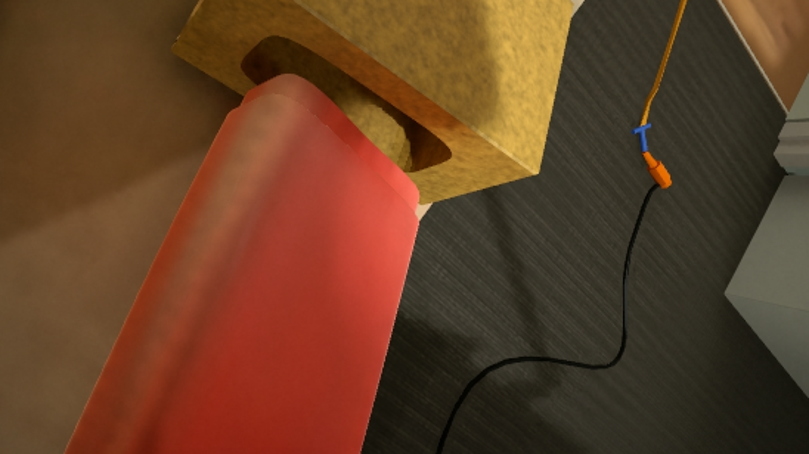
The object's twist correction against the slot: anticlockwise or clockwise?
The twist correction is anticlockwise.
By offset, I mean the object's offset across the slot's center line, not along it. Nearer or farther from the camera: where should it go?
nearer
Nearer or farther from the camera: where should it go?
nearer
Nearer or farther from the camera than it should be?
farther
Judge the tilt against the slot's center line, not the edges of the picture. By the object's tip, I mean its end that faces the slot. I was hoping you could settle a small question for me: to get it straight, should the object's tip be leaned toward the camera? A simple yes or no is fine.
Yes
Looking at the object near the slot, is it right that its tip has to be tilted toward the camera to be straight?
Yes
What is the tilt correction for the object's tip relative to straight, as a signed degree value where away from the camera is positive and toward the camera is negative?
-8.7°
